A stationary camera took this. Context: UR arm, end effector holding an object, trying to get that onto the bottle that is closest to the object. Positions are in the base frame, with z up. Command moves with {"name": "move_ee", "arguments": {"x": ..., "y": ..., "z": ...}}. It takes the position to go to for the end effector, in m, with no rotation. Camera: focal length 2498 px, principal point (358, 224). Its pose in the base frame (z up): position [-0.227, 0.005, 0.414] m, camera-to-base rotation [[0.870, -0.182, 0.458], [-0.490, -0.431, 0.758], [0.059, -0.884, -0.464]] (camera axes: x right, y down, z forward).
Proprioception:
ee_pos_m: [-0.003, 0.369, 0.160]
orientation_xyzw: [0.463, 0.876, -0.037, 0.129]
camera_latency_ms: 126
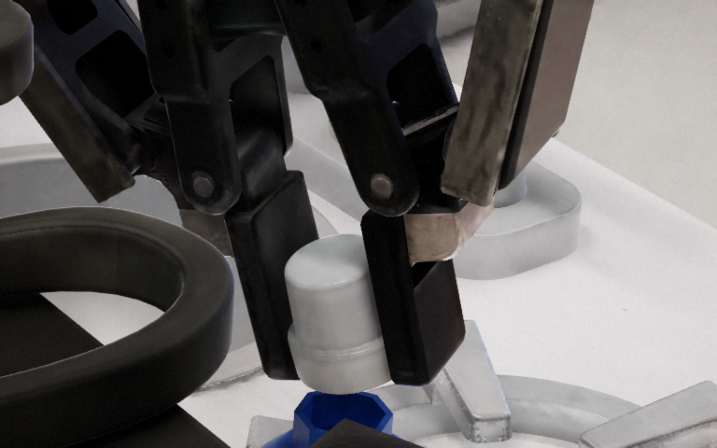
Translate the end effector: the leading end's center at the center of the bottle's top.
{"name": "move_ee", "arguments": {"x": -0.005, "y": 0.370, "z": 0.147}}
